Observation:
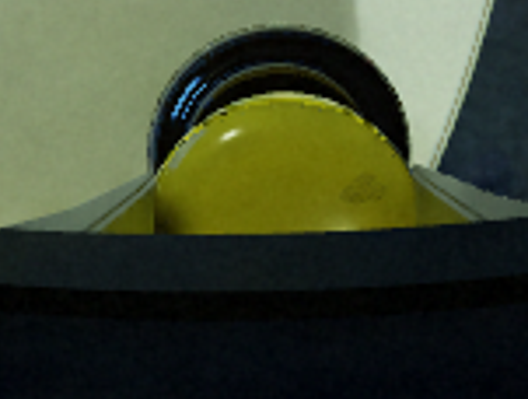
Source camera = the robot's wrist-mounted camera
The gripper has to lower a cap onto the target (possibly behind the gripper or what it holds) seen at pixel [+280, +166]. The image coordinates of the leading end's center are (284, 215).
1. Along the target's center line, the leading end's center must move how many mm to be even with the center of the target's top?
Hard to tell from nearly end-on: probably 5 to 23 mm. A side view would settle it.
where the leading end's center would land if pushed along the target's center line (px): (283, 208)
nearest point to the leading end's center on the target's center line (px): (280, 171)

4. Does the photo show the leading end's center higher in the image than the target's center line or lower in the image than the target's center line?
lower

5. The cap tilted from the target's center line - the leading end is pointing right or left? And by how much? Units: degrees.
0°

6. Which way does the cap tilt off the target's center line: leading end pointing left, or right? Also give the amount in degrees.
0°

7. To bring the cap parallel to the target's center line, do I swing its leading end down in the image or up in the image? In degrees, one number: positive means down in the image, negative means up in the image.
4
